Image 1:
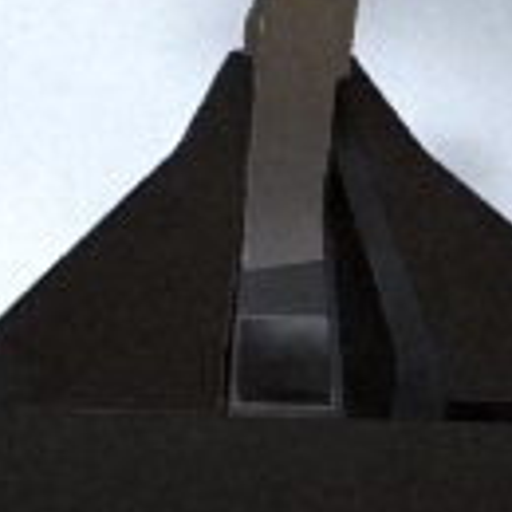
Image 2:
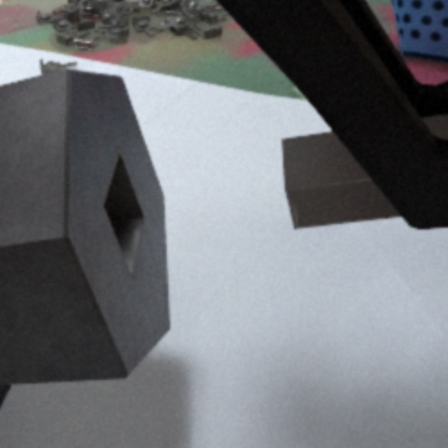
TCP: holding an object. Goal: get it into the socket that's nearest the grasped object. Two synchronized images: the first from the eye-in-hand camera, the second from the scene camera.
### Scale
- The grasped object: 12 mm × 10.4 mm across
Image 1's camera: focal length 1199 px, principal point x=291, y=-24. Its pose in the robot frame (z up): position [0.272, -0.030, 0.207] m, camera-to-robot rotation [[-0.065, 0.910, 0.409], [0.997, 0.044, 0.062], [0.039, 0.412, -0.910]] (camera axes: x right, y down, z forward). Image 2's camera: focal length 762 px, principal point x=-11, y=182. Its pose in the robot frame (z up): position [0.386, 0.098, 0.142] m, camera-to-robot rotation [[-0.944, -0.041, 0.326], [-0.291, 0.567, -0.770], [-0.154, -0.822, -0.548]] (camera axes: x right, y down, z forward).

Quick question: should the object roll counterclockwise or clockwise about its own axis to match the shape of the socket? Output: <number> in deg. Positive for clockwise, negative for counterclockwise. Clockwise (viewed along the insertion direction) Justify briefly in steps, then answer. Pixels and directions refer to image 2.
Across its leading end, its midline runs from x=285, y=159 to x=289, y=209
Matched to the socket, that would run from x=287, y=164 to x=287, y=204
So it's rolled about 12° counterclockwise
Answer: +12
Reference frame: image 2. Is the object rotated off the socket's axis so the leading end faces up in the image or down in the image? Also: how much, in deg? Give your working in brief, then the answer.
Leading end at x=287, y=183
10 mm back along its center line: x=350, y=175
If it were straight, that would be at x=350, y=173
The difference has a component of 1.3 px down in the image
At about 5.98 px/mm, that's 1.3 / 5.98 = 0.2 mm
Its back end leans asin(0.2 / 10) = 1° that way, so its leading end points up in the image
Answer: 1° up
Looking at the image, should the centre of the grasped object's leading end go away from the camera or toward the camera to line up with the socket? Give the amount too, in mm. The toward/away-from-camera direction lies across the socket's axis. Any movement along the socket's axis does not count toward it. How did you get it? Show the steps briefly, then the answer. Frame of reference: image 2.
Image 2: leading end at x=287, y=183, socket at x=125, y=212
Image 1: leading end at x=277, y=238, socket at x=291, y=360
Let g be the gap along the axis, d the offset away from image 2's camera, and s the offset downward in image 2
s ≈ -0.6 mm
In image 2 it looks 28.1 mm out along the axis: 0.95 g + 0.3 d = 28.1
In image 1 it looks -4.3 mm across the axis (right is positive): -0.89 d + 0.45 s = -4.3
Solving: g = 28.1 mm, d = 4.5 mm
Answer: 4.5 mm toward
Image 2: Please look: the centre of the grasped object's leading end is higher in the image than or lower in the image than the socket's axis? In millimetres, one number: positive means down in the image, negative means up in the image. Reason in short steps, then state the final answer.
Leading end at x=287, y=183, socket at x=125, y=212
Gap along the axis ≈ 28.1 mm
Pushed straight in, it lands at x=131, y=208
Its miss has a component of 3.0 px up in the image
Scale that way ≈ 5.34 px/mm
Offset = 3.0 / 5.34 = 0.6 mm
Answer: -0.6
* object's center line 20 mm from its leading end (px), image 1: x=287, y=142
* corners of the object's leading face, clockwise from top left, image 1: x=231, y=217, x=308, y=206, x=325, y=260, x=245, y=271
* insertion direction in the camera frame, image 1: [-0.07, 0.78, 0.62]
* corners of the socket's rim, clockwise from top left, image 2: x=119, y=152, x=144, y=217, x=131, y=274, x=103, y=206
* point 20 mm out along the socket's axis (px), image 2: x=236, y=195
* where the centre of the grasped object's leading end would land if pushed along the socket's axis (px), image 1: x=266, y=348
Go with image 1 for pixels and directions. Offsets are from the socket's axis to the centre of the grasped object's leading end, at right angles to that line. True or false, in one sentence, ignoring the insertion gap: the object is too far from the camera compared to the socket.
True, it is too far from the camera.
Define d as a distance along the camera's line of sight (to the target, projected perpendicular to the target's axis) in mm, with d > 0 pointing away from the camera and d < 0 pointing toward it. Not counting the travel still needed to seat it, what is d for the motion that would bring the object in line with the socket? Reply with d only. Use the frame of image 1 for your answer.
-1.6
